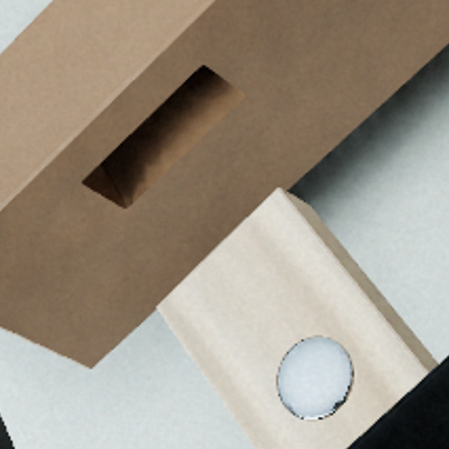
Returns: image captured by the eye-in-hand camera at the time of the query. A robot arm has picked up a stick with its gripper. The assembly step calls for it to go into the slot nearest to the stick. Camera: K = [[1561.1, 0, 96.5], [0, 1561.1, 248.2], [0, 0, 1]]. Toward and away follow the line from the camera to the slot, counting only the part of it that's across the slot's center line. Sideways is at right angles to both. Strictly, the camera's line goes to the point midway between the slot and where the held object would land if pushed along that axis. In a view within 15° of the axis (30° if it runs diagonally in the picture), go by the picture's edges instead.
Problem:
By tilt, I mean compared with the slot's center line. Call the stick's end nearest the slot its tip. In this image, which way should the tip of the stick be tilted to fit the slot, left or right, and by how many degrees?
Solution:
Right, 5 degrees

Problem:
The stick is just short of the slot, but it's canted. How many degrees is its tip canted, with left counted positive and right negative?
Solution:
+5°

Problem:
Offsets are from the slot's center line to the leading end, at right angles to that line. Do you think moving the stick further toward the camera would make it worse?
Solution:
Yes

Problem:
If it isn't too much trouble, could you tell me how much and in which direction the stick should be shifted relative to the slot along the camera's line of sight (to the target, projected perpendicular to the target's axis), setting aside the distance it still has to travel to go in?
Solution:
2.0 mm away from the camera

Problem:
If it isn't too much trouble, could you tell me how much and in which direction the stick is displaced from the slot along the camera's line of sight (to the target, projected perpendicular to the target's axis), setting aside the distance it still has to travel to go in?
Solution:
2.0 mm toward the camera

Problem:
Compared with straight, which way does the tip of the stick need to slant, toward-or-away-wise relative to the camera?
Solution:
Away from the camera

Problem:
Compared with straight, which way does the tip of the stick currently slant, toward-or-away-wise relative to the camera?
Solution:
Toward the camera
